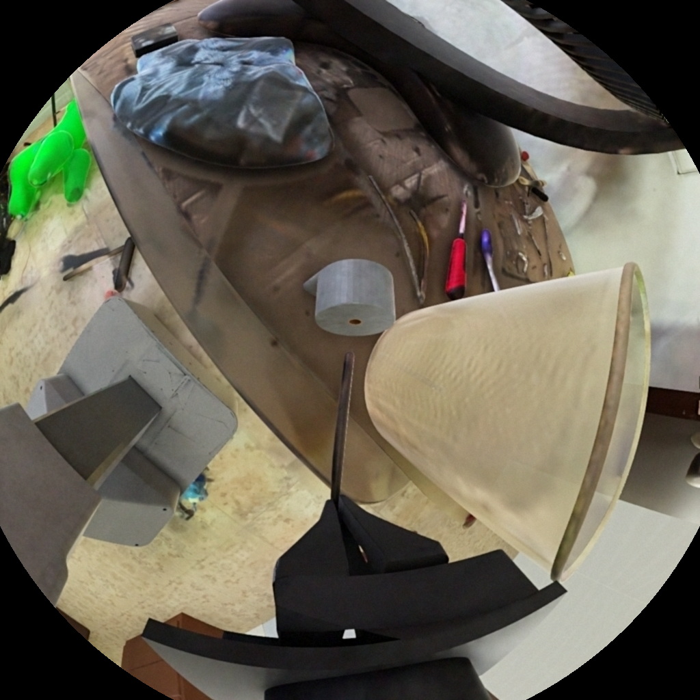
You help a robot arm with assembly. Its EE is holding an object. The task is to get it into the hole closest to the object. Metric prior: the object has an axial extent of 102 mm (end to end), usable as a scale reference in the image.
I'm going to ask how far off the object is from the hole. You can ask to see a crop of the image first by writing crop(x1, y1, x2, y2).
crop(270, 280, 400, 410)
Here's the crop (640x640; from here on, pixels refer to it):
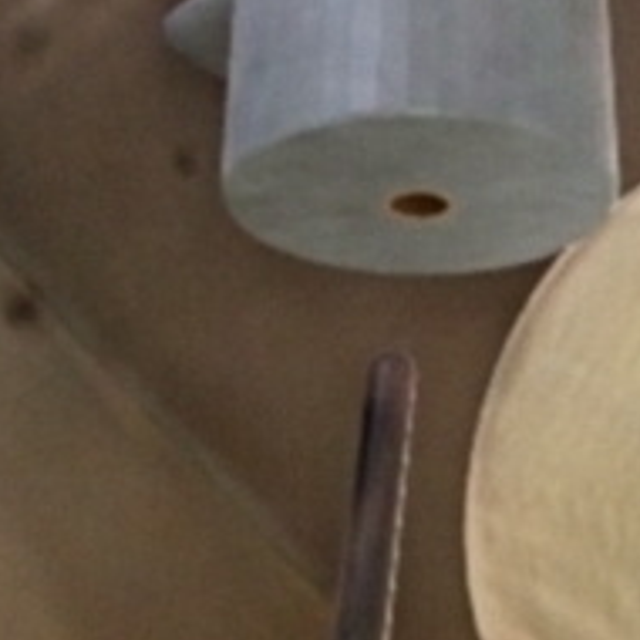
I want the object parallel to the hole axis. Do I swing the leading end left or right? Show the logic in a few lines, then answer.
Leading end at (393, 348)
20 mm back along its center line: (374, 545)
If it were straight, that would be at (390, 544)
The difference has a component of 16.1 px left
At about 10.07 px/mm, that's 16.1 / 10.07 = 1.6 mm
Its back end leans asin(1.6 / 20) = 5° that way, so its leading end points right
=> left
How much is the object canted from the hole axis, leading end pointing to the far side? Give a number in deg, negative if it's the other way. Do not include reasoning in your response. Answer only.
-14
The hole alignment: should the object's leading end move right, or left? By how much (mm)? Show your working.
Leading end at (393, 348), hole at (419, 205)
Gap along the axis ≈ 15.2 mm
Pushed straight in, it lands at (395, 211)
Its miss has a component of 24.4 px left
Scale that way ≈ 9.57 px/mm
Offset = 24.4 / 9.57 = 2.5 mm
=> 2.5 mm right
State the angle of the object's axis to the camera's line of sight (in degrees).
87
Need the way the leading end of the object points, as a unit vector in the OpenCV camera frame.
[0.09, -0.99, 0.06]
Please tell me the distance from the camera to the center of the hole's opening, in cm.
13.9 cm
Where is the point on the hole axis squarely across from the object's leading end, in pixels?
(418, 344)
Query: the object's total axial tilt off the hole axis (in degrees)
15
